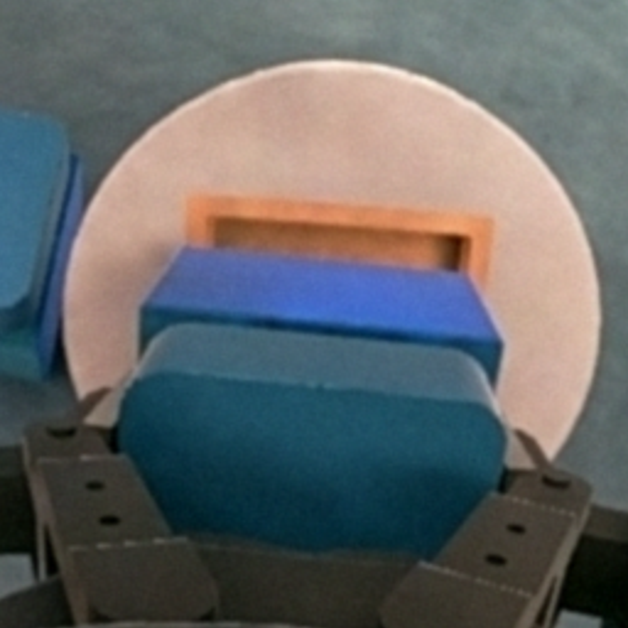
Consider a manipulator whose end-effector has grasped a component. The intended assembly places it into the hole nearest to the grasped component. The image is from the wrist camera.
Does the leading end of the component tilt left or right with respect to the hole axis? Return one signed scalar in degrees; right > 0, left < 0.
-1

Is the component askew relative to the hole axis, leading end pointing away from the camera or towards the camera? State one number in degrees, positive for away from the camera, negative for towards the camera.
0

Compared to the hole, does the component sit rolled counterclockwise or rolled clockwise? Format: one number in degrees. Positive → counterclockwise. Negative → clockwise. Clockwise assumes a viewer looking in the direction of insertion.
-1

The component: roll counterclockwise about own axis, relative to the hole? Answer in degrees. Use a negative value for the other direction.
-1

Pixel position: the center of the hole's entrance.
(329, 348)

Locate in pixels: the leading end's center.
(312, 392)

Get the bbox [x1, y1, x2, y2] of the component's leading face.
[172, 245, 472, 518]

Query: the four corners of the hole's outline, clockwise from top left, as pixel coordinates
(206, 214), (472, 235), (438, 466), (202, 447)

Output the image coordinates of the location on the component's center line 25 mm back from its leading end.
(308, 448)

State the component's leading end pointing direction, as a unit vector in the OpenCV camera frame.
[0.07, -0.36, 0.93]

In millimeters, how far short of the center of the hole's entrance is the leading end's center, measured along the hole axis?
22 mm

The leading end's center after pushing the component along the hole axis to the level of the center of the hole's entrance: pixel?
(316, 353)
